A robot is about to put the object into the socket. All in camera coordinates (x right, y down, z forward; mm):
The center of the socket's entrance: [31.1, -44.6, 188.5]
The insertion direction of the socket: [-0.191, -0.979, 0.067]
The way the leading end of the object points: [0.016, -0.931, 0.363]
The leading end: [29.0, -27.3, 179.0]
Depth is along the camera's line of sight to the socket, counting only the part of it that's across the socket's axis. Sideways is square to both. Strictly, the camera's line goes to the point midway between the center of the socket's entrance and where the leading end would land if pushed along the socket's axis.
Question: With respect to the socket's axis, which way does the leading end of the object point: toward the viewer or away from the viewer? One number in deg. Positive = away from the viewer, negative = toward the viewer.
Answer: 20
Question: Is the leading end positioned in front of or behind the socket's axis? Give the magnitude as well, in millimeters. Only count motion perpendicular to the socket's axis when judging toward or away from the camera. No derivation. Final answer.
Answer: In front, 9.2 mm
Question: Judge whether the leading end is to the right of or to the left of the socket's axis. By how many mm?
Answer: Left, 3.6 mm
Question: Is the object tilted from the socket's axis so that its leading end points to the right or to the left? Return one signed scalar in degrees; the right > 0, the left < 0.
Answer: 8
